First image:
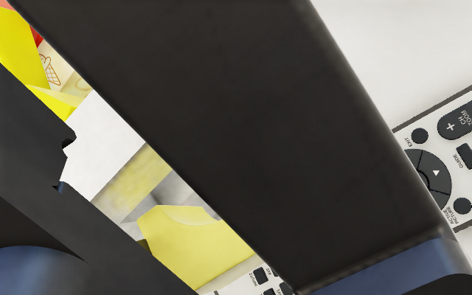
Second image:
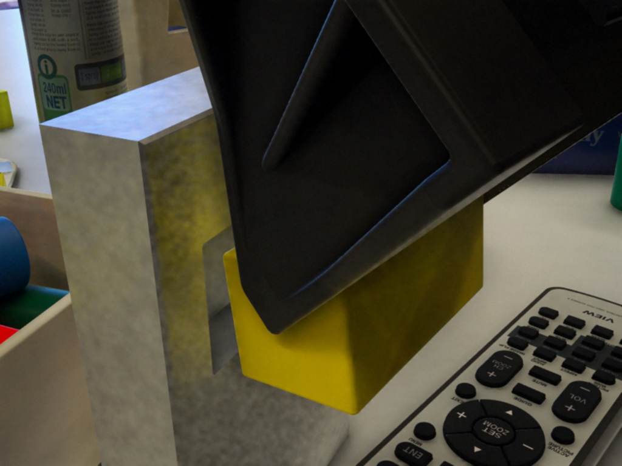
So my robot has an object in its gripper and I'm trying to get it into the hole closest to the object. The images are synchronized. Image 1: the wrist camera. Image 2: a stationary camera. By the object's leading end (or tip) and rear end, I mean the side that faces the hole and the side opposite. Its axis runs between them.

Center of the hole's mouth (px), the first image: (204, 160)
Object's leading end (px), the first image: (225, 174)
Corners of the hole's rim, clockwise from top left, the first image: (252, 87), (283, 102), (168, 216), (119, 223)
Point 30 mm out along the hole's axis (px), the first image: (261, 229)
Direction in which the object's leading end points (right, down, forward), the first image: [-0.45, -0.83, 0.33]
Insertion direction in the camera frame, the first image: [-0.62, -0.73, 0.29]
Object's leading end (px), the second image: (314, 260)
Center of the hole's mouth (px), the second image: (280, 251)
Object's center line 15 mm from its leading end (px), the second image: (366, 273)
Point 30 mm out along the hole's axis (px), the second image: (397, 278)
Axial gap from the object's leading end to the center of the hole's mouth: 8.2 mm
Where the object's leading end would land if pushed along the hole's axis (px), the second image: (284, 253)
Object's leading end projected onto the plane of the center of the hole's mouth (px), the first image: (210, 156)
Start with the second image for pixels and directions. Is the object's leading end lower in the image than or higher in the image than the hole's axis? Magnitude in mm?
0.2 mm lower
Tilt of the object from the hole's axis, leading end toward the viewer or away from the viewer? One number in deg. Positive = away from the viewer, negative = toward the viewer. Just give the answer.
12
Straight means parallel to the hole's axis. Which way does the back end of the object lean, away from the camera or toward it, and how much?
Toward the camera, 12 degrees.
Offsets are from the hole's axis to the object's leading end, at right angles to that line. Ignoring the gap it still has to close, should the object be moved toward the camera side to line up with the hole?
Yes
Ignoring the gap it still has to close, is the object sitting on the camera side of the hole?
No
